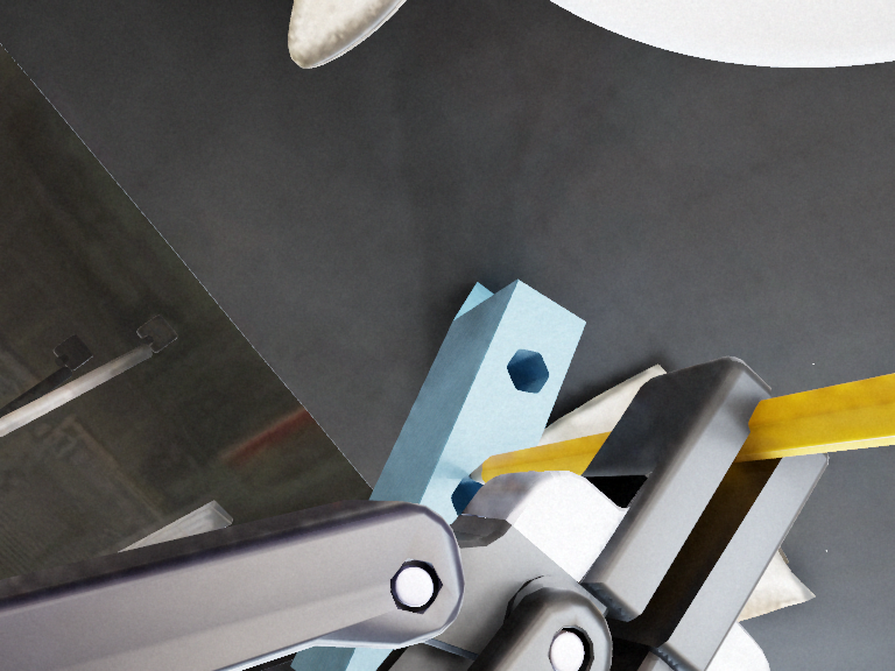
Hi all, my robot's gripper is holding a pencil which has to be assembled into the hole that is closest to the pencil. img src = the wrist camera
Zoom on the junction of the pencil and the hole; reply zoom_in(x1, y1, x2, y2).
zoom_in(410, 420, 570, 580)
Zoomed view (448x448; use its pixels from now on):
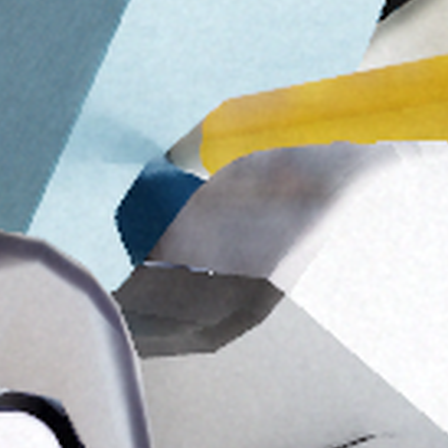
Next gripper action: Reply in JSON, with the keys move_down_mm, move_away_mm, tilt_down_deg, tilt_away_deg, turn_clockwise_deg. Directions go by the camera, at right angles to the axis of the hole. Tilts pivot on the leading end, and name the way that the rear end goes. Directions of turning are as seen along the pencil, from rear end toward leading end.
{"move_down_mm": 5.8, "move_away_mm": 0.5, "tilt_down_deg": 0, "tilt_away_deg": -1, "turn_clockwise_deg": 0}
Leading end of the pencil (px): (169, 156)
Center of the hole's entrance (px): (180, 224)
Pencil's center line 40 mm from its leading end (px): (407, 119)
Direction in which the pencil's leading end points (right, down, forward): [-0.39, 0.23, 0.89]
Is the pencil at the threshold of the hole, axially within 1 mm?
Yes
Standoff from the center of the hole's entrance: 0.6 mm
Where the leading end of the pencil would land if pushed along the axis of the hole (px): (166, 157)
